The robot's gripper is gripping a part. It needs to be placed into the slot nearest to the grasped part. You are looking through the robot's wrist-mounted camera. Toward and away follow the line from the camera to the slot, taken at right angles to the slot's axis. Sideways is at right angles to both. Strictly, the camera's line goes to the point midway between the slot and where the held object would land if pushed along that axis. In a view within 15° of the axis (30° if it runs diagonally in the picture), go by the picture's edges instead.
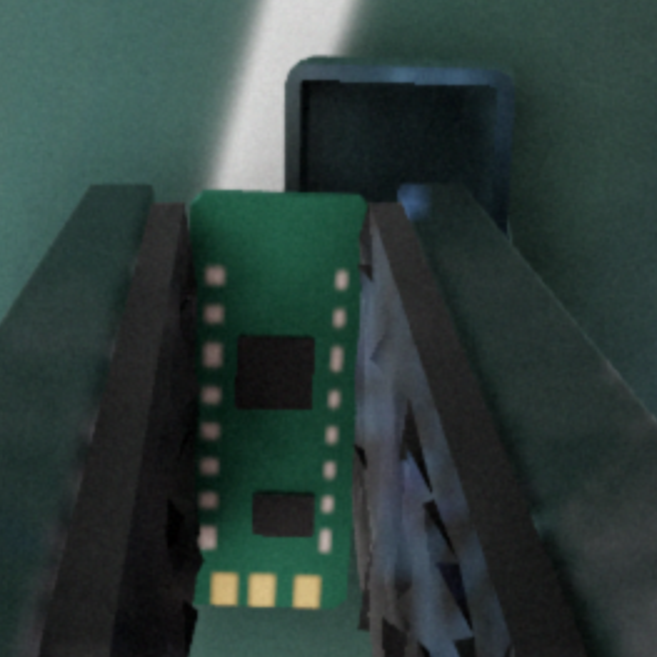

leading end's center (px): (272, 404)
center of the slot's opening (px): (390, 304)
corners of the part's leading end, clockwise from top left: (191, 187), (372, 194), (344, 598), (182, 593)
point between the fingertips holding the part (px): (275, 377)
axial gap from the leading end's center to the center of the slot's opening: 9.3 mm
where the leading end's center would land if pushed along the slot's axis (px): (298, 351)

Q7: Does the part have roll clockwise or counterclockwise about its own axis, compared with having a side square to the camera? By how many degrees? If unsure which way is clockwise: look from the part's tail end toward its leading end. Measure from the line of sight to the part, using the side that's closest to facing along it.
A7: 5 degrees clockwise

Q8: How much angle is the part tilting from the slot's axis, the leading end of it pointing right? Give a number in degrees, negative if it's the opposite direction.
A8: -13

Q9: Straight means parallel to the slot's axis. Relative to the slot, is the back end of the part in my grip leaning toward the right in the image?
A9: Yes

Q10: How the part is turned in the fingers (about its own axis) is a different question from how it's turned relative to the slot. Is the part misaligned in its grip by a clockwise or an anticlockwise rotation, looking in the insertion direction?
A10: Clockwise

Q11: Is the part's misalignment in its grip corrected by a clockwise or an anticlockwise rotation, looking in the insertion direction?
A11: Anticlockwise

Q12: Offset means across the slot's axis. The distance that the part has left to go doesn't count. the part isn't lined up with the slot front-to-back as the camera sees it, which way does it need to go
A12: forward, toward the camera

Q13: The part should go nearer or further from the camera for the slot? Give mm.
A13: Nearer, 6.1 mm.
